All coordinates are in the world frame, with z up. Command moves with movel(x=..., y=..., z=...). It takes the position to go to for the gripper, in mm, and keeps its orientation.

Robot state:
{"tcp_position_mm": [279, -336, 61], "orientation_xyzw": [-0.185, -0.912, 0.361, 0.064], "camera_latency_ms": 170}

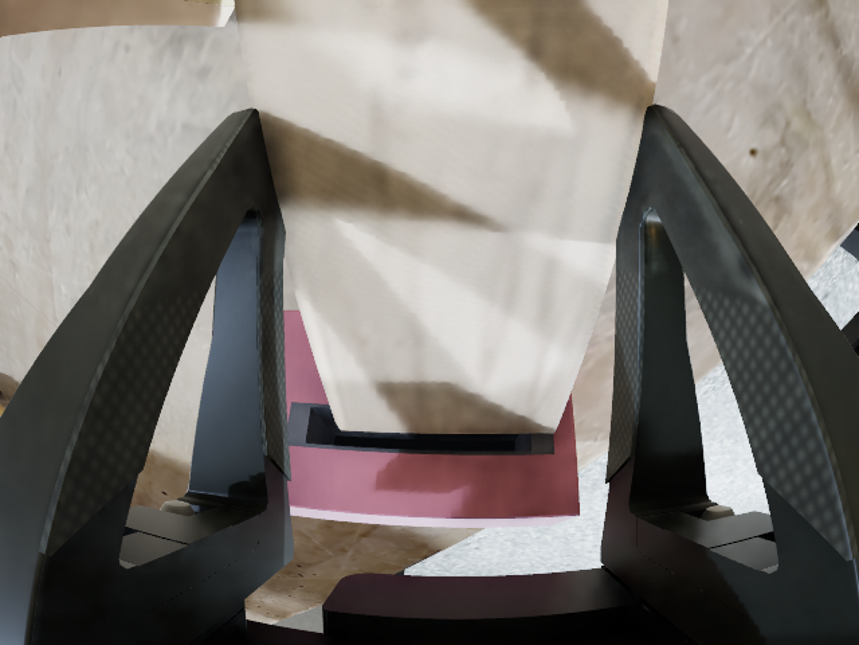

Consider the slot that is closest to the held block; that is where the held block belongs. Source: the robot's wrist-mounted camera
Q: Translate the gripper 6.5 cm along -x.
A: movel(x=214, y=-336, z=61)
